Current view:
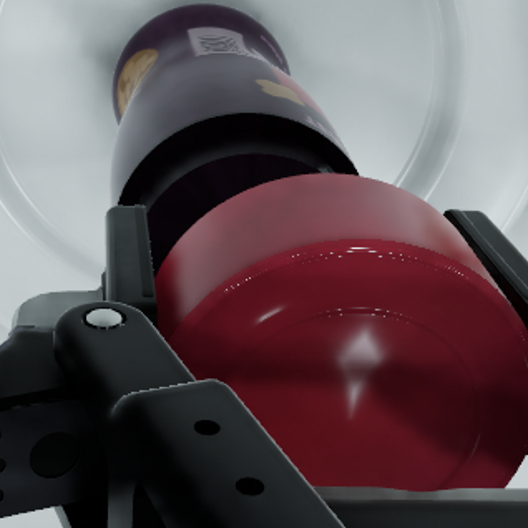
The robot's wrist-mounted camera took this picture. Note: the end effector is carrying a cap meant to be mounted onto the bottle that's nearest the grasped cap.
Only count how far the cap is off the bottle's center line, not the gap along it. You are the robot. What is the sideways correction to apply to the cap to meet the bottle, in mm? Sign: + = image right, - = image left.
-6 mm
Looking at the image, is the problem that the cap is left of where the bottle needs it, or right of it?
It's right of it.
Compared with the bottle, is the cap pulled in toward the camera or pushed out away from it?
Pulled in
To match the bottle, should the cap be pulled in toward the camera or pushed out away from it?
Pushed out
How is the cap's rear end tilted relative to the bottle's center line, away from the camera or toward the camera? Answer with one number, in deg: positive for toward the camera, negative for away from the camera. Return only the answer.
-1
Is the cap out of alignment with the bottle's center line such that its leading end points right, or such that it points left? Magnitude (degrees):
Right, 1 degree
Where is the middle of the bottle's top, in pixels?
(250,263)
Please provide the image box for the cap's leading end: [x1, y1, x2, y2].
[143, 171, 485, 468]
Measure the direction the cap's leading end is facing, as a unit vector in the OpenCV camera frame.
[0.00, -0.36, 0.93]
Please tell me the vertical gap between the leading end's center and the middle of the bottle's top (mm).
34 mm
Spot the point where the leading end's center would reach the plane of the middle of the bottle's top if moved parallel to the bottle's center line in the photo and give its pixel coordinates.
(277,230)
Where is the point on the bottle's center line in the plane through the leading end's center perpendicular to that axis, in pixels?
(280,367)
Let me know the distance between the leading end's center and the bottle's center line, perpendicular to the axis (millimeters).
8 mm
